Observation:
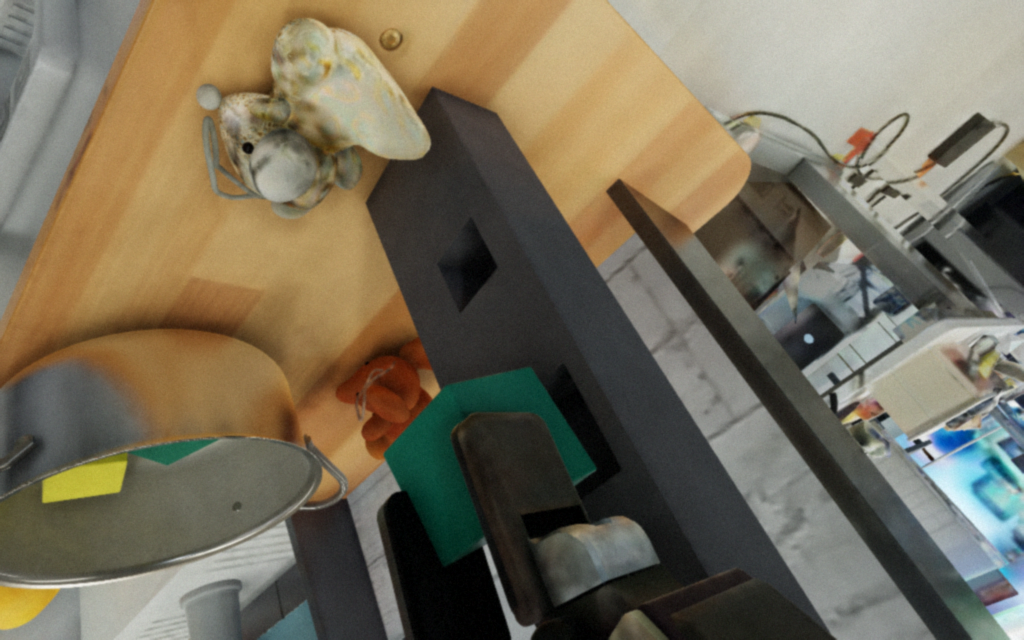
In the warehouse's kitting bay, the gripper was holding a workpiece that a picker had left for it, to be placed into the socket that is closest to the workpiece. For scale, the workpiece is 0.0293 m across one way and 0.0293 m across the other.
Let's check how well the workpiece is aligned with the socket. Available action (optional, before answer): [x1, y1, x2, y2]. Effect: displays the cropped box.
[390, 290, 690, 590]
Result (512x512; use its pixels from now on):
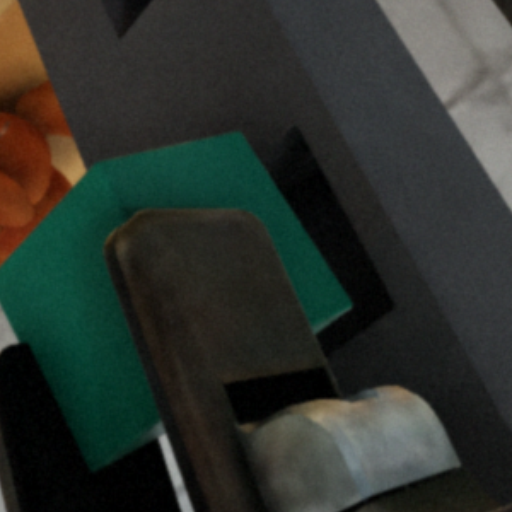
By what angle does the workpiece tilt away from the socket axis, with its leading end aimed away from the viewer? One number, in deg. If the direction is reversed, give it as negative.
5
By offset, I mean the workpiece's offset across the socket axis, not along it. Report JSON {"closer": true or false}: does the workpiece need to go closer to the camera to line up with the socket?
{"closer": true}
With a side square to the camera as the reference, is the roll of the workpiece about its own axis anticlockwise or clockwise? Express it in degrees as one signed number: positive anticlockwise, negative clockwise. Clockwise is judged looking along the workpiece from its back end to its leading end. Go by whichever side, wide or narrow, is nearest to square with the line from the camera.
14
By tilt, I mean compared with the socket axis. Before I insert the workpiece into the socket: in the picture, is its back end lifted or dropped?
Dropped
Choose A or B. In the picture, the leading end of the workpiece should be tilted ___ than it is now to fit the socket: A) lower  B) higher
A
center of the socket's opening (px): [279, 264]
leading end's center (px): [234, 266]
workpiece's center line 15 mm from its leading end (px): [166, 292]
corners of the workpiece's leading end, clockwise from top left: [132, 234], [241, 128], [356, 304], [228, 399]
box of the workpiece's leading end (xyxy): [132, 128, 356, 399]
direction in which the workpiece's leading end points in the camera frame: [0.63, -0.07, 0.77]
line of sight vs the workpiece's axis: 41°
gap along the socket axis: 9 mm
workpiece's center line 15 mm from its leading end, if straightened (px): [156, 276]
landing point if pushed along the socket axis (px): [275, 261]
